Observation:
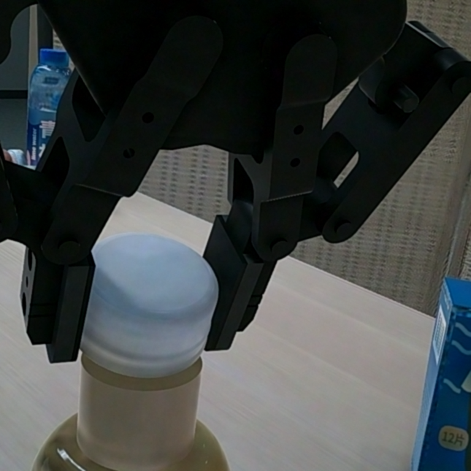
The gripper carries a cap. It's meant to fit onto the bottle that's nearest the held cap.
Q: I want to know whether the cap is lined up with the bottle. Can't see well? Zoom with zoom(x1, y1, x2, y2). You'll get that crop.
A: zoom(20, 220, 240, 440)
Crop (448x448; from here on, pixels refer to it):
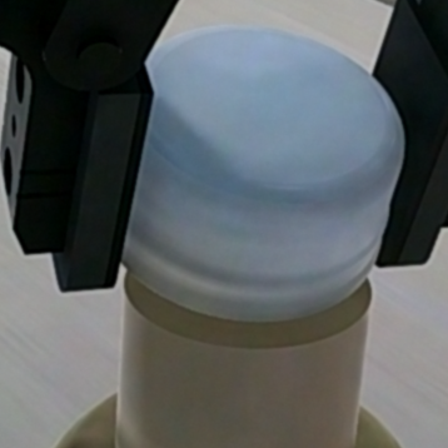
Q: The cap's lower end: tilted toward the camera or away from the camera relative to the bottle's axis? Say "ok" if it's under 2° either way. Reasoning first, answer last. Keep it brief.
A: If it were straight, the cap would be seen about 64° from end-on
It's seen about 47° from end-on
Its back end leans 64 - 47 = 17° toward the camera, so its lower end points away from the camera
=> away
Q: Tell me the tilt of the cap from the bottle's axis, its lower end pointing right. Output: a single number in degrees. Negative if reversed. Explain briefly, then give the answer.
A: Lower end at x=241, y=215
20 mm back along its center line: x=268, y=109
If it were straight, that would be at x=251, y=86
The difference has a component of 18.2 px right
At about 7.28 px/mm, that's 18.2 / 7.28 = 2.5 mm
Its back end leans asin(2.5 / 20) = 7° that way, so its lower end points left
=> -7
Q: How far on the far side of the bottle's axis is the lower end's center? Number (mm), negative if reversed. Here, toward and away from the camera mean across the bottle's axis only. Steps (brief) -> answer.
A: Lower end at x=241, y=215, bottle at x=249, y=283
Gap along the axis ≈ 8.1 mm
Pushed straight on, it lands at x=236, y=265
Its miss has a component of 17.4 px away from the camera
Scale that way ≈ 3.32 px/mm
Offset = 17.4 / 3.32 = 5.2 mm
=> 5.2
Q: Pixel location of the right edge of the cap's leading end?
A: x=379, y=237
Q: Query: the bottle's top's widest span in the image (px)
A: 249 px
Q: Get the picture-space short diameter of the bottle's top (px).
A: 120 px
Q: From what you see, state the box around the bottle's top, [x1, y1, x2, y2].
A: [124, 227, 372, 348]
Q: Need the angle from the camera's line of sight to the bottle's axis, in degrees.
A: 61°
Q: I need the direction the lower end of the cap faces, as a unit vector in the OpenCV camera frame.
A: [-0.26, 0.79, 0.55]
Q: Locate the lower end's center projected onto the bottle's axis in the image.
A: x=254, y=232
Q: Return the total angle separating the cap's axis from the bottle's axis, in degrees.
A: 18°
